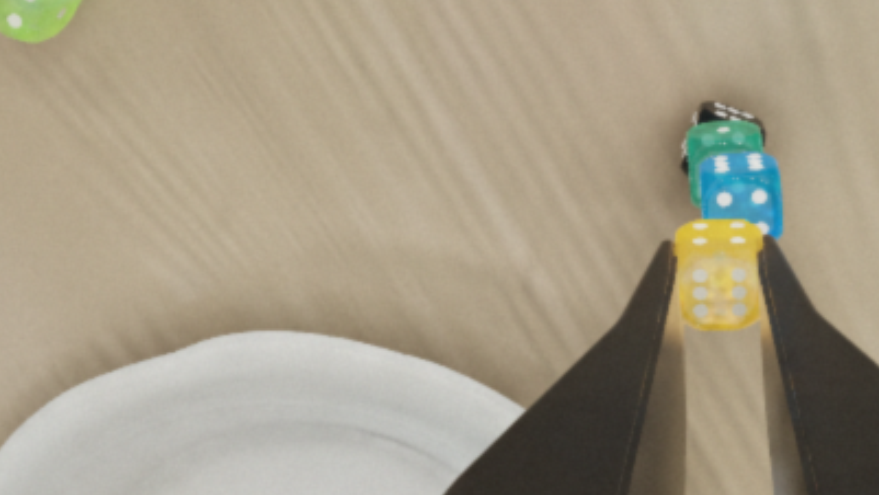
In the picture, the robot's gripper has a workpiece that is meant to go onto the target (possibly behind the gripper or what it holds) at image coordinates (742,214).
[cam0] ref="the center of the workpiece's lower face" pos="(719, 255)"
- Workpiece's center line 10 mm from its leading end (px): (719, 281)
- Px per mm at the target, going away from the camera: 5.5
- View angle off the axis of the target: 21°
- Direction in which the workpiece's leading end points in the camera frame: [0.00, -0.33, 0.94]
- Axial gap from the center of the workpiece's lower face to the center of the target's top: 8.0 mm
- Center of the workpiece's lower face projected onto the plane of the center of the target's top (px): (717, 237)
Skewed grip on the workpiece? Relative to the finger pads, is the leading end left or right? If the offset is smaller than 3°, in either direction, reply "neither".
neither
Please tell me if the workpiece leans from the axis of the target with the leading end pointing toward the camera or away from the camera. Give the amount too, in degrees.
Toward, 1°
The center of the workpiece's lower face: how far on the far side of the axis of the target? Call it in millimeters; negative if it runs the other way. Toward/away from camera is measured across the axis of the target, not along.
3.6
